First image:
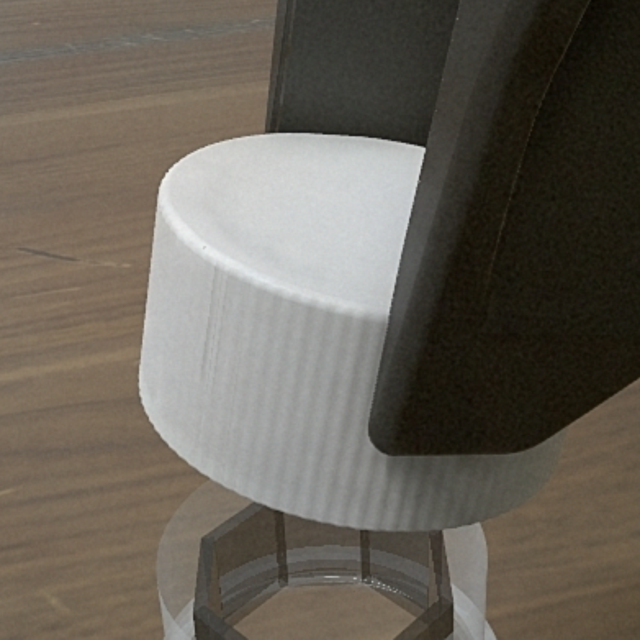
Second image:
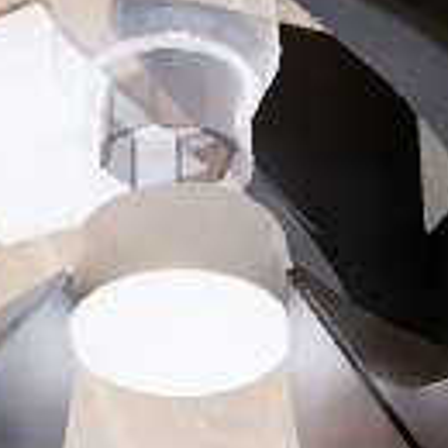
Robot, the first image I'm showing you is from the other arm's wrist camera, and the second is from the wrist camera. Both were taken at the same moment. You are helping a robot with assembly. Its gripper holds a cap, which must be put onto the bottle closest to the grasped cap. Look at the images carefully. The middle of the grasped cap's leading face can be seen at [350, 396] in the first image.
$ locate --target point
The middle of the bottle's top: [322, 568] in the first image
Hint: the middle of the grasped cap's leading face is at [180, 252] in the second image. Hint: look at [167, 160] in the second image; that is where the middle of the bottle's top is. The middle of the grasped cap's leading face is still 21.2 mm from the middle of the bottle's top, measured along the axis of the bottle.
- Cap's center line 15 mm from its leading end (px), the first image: [380, 241]
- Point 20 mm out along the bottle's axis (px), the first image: [314, 399]
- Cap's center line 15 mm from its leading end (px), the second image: [180, 324]
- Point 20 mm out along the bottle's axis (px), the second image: [168, 254]
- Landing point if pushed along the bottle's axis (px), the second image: [178, 151]
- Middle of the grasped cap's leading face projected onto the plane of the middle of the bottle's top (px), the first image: [356, 578]
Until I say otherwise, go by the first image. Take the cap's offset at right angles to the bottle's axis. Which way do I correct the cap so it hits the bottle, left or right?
left
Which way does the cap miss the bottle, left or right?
right
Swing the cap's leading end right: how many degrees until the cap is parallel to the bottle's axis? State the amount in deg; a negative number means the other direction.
11
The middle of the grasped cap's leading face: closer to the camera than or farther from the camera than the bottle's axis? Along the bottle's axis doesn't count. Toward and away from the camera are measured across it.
Closer
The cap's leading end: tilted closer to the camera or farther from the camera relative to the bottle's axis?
Closer
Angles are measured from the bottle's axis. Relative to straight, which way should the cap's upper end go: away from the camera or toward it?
Its upper end should go toward the camera.
